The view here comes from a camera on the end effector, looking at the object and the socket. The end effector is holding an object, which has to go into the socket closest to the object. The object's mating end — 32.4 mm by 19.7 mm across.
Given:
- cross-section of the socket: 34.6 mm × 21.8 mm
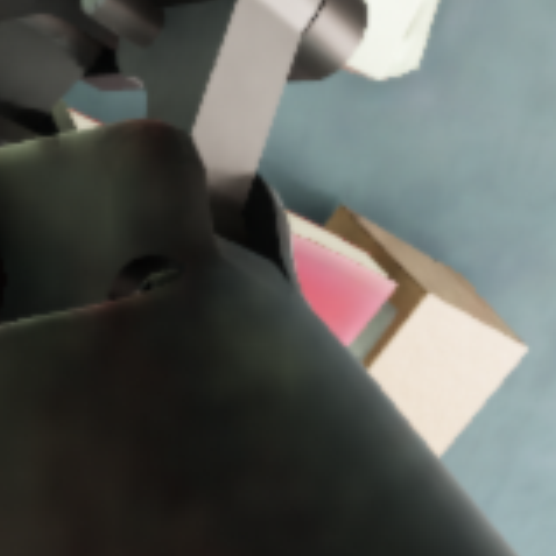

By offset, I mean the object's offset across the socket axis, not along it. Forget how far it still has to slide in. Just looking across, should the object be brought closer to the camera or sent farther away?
farther away
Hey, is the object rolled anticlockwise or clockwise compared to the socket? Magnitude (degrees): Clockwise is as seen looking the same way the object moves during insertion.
Clockwise, 1°
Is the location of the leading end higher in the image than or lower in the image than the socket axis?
Higher
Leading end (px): (350, 307)
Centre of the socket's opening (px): (341, 339)
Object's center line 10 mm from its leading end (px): (330, 298)
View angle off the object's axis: 43°
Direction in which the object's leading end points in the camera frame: [0.60, 0.27, 0.75]
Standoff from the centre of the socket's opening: 9.8 mm
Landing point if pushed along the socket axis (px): (370, 317)
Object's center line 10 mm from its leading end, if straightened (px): (329, 297)
